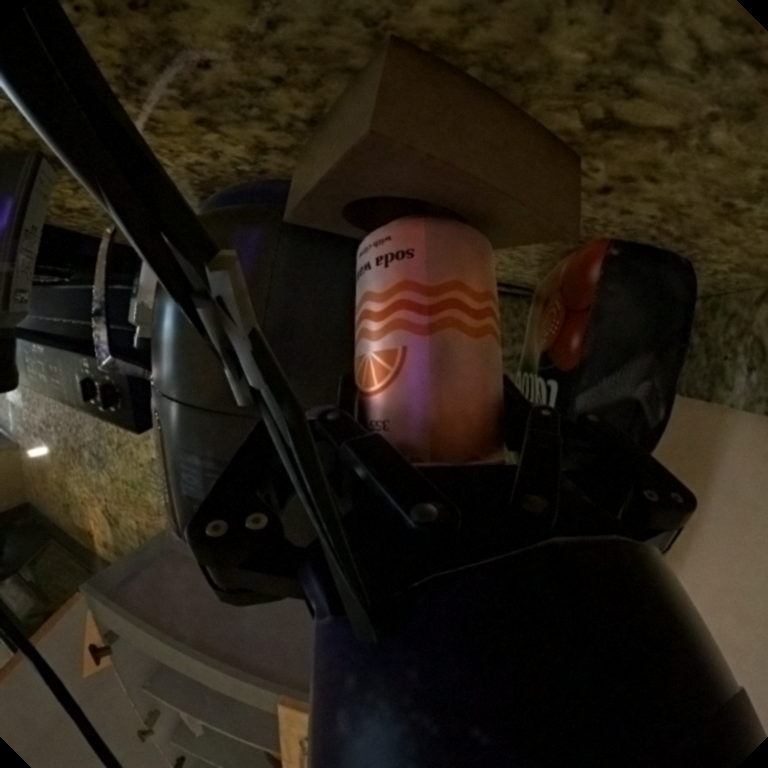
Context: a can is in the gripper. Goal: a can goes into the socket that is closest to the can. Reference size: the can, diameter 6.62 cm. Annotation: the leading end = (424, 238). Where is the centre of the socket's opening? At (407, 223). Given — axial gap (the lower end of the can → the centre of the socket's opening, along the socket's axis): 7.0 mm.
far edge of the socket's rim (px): (406, 241)
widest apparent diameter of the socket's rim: 133 px
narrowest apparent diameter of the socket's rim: 43 px
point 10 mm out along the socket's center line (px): (404, 241)
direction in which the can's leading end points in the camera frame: [0.00, -0.99, 0.11]
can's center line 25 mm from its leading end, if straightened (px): (417, 286)
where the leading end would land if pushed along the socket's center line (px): (426, 225)

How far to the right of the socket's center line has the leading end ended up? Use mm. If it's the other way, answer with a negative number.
9.5

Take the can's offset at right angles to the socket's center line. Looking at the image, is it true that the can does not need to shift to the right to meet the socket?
Yes

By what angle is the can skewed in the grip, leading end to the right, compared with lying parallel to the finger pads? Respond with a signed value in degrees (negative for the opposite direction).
-0.1

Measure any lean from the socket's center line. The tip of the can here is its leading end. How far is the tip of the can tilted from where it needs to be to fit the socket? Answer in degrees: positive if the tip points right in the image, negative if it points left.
-9.1°

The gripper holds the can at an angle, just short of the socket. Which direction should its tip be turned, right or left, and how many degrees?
Right, 9.1 degrees

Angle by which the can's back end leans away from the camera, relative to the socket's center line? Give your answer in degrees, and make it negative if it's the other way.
-12.8

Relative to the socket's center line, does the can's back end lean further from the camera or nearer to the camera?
nearer
